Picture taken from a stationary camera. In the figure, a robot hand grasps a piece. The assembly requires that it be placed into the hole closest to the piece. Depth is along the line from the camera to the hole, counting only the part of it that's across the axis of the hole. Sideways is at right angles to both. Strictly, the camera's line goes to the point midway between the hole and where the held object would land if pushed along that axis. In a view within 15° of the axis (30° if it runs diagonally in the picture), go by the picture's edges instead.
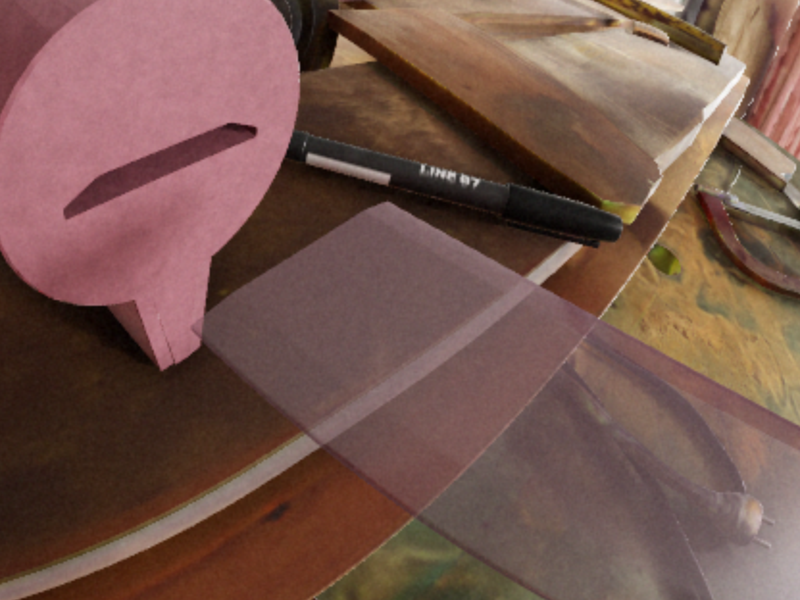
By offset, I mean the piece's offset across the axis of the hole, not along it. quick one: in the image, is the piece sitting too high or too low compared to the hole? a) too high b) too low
a

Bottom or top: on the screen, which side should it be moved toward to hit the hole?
bottom

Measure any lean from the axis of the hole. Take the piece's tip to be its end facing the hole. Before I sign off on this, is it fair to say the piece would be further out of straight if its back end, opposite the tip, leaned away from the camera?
No

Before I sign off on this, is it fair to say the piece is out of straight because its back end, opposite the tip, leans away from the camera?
No

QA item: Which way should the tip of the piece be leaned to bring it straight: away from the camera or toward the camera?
The tip should be leaned 4.9° toward the camera.

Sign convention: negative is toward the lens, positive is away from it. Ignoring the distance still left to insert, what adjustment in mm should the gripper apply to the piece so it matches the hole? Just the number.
2.8

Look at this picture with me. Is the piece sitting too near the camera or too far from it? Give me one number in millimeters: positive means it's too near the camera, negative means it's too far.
+2.8 mm

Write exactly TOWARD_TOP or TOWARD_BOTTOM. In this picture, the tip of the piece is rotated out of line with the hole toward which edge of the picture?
TOWARD_BOTTOM

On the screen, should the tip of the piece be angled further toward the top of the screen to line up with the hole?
Yes
